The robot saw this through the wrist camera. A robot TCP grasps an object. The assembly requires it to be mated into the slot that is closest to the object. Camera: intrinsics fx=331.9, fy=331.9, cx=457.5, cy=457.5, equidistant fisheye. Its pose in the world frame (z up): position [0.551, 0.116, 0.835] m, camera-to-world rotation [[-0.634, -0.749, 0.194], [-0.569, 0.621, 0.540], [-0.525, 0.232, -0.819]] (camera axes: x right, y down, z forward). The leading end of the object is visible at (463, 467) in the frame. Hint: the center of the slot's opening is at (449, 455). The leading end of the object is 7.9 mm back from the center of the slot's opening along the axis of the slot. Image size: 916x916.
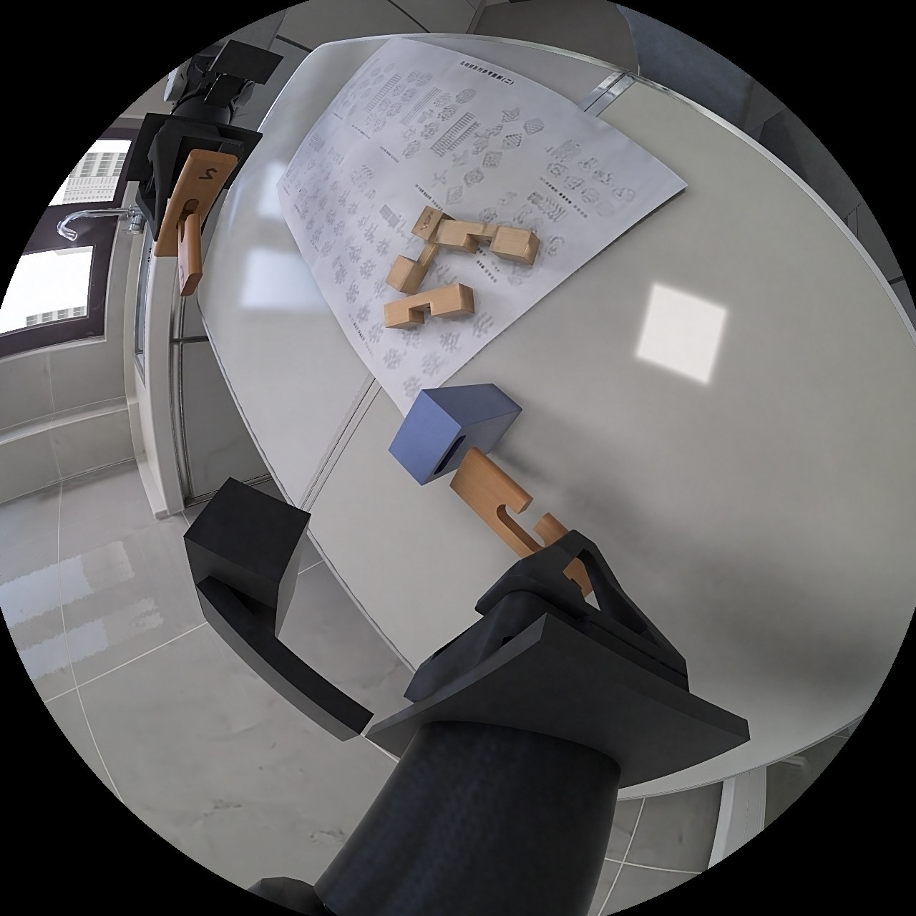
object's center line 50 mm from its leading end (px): (529, 531)
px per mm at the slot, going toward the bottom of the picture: 1.9
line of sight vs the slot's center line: 74.1°
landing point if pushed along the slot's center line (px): (453, 457)
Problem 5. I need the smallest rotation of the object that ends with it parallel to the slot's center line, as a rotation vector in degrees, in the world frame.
[1, -10, -7]
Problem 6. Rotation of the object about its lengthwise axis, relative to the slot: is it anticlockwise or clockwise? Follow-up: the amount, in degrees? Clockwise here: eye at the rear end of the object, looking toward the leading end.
anticlockwise, 0.3°
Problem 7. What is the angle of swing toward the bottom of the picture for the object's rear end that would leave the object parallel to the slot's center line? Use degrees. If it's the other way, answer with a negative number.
0.6
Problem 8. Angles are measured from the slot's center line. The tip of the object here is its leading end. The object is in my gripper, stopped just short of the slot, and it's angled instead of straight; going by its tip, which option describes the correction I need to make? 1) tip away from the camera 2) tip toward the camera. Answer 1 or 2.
2
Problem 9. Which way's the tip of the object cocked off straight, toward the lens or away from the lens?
Away
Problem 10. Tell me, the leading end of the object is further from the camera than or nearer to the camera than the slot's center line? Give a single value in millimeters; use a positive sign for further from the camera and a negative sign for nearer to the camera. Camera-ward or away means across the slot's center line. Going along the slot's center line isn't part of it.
8.2
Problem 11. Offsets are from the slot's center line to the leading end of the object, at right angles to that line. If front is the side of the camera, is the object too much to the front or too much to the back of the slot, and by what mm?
Too much to the back, 8.2 mm.
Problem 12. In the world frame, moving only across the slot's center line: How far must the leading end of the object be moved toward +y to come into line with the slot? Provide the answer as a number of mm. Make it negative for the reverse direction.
-3.9
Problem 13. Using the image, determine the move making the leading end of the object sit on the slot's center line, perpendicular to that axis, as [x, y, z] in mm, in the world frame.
[0.4, -3.9, 7.2]
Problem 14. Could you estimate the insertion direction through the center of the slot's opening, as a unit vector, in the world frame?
[0.99, 0.11, 0.00]
